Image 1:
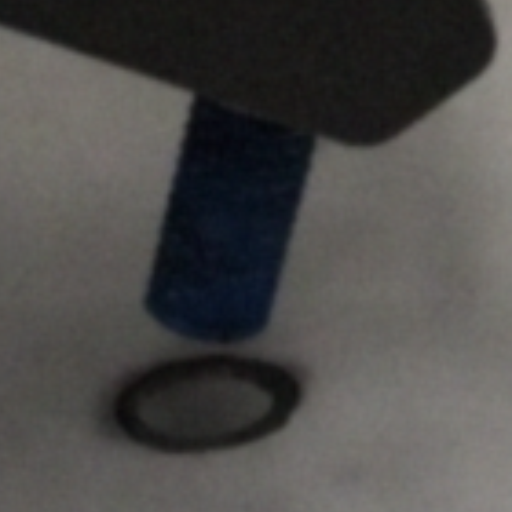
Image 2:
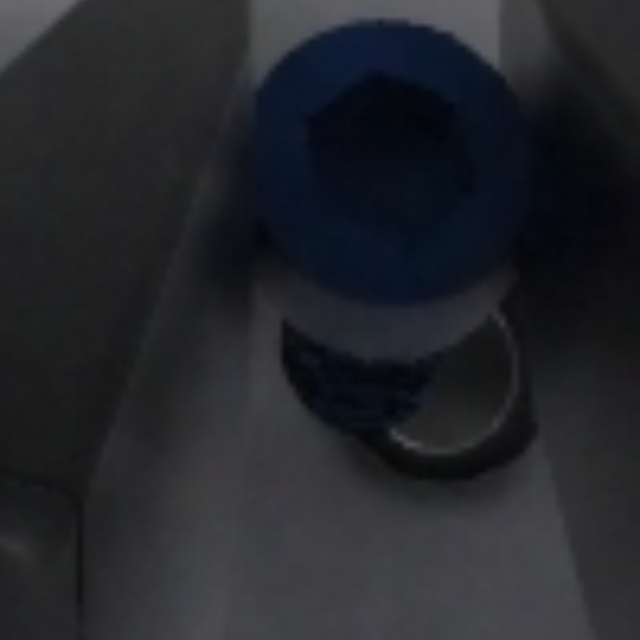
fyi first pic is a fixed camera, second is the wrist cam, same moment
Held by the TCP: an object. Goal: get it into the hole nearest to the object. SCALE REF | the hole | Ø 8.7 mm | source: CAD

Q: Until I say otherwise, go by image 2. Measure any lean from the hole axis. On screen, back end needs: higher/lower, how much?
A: Lower, 17°

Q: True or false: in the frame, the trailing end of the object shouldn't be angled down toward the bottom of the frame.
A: False

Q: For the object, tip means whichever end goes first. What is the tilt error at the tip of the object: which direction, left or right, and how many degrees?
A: Left, 4°

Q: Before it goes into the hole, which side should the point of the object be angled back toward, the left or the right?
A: It should be angled back toward the right.

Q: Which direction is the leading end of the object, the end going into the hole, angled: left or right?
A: left

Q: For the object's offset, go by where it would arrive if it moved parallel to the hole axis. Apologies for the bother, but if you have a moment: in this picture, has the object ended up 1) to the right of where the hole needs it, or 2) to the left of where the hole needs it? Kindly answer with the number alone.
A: 2

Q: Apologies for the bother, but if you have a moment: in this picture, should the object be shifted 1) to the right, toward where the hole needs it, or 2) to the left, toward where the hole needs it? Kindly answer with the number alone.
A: 1

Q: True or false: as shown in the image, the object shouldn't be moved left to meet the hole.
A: True
